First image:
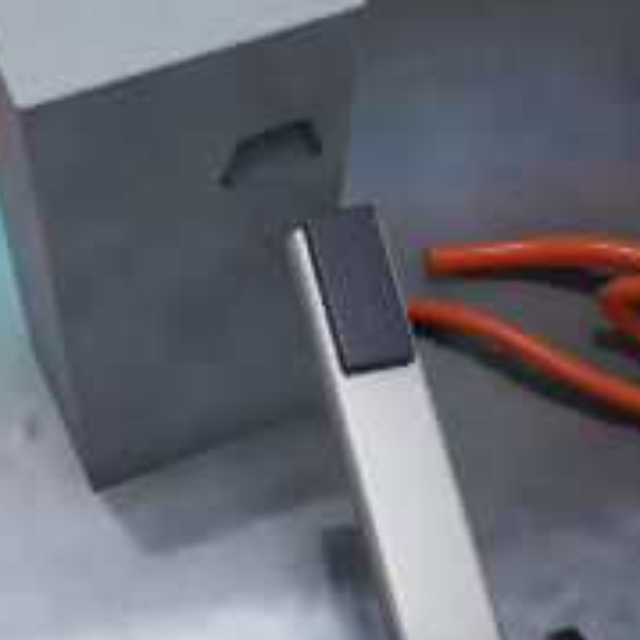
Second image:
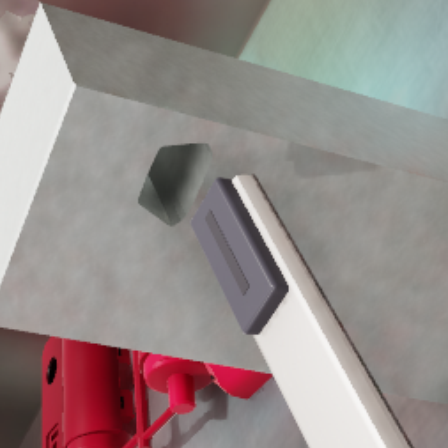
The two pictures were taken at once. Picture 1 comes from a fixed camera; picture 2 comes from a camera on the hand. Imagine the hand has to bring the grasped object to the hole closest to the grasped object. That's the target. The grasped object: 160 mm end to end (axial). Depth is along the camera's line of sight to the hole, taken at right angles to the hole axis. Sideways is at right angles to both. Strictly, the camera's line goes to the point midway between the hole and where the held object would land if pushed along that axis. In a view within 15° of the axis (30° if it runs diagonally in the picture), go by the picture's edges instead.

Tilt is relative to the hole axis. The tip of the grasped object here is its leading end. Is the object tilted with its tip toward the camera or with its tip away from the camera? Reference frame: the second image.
It's tilted 14° with its tip toward the camera.
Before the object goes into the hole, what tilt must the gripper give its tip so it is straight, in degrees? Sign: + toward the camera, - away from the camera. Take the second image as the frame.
-14°
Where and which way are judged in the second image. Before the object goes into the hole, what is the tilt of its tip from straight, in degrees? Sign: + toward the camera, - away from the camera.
+14°
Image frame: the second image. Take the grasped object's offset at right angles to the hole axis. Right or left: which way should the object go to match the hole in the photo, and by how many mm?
Left, 6.0 mm
